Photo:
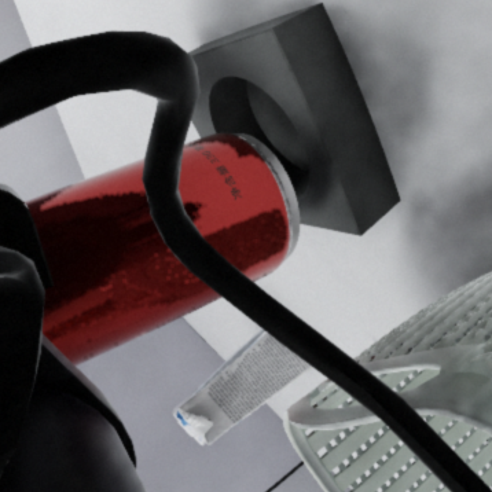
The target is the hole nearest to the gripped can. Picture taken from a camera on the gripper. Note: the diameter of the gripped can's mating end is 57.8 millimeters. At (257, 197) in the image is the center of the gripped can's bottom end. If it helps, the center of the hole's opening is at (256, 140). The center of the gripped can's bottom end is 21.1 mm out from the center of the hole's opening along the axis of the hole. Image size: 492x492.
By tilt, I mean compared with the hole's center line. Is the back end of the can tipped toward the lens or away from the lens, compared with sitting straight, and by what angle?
Toward the lens, 5°

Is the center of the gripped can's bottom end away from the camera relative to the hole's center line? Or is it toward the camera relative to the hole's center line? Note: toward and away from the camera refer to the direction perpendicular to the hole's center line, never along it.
Toward

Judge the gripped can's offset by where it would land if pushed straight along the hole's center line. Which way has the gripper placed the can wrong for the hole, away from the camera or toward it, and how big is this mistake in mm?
Toward the camera, 11.1 mm.

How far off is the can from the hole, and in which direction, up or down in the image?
19.2 mm down

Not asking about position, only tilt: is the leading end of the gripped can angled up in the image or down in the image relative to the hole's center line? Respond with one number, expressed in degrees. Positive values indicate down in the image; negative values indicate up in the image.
12
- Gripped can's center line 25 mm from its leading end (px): (203, 219)
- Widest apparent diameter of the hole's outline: 143 px
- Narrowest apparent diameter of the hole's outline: 71 px
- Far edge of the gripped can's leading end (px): (229, 212)
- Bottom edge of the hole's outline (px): (297, 199)
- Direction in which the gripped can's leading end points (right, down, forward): [0.87, -0.38, 0.31]
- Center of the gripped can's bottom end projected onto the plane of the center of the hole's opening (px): (293, 170)
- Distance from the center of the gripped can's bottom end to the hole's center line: 22.2 mm
